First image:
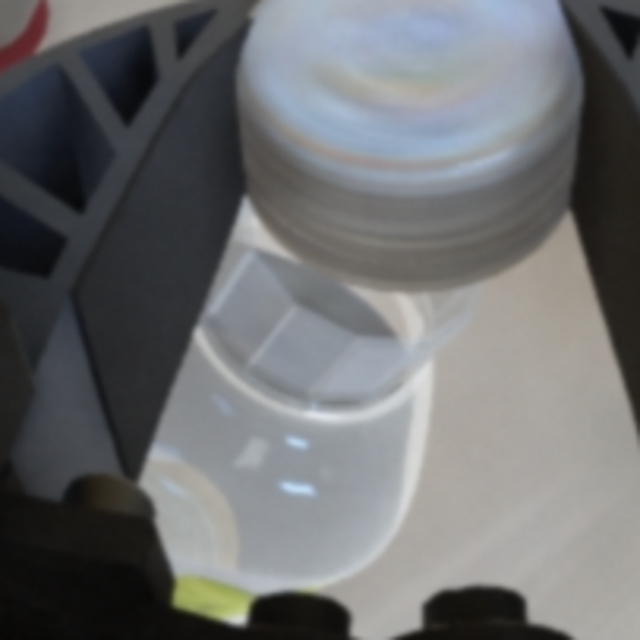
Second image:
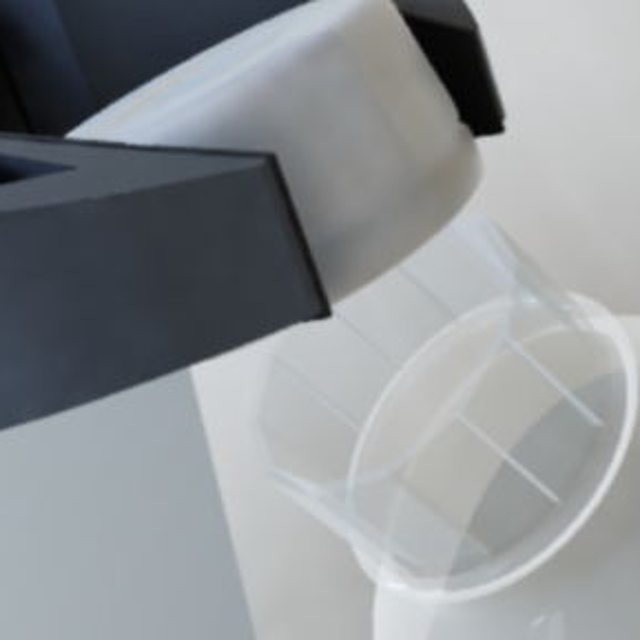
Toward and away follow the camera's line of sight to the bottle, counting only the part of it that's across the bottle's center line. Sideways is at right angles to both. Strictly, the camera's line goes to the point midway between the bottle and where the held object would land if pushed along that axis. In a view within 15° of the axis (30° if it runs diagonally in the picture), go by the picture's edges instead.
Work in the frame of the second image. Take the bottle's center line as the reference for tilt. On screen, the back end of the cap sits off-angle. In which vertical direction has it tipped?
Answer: Up
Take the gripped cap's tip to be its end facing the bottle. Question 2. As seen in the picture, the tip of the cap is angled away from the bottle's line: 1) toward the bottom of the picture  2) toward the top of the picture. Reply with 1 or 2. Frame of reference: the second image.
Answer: 1
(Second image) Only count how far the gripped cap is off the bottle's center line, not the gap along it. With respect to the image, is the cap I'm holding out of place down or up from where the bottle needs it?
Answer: up
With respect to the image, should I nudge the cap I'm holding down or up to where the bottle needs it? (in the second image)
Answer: down
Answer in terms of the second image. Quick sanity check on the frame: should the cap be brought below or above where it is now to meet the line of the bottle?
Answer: Below
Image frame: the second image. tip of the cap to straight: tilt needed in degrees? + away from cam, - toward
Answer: +16°
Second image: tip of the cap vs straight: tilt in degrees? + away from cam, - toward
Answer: -16°
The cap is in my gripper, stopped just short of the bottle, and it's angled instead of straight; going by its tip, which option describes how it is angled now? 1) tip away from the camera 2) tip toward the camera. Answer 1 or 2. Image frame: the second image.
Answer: 2
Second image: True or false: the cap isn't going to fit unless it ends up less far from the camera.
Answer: False
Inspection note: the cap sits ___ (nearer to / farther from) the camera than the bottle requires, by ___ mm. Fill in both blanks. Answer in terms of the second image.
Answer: Nearer to, 1.4 mm
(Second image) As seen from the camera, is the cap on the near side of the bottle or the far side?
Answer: near
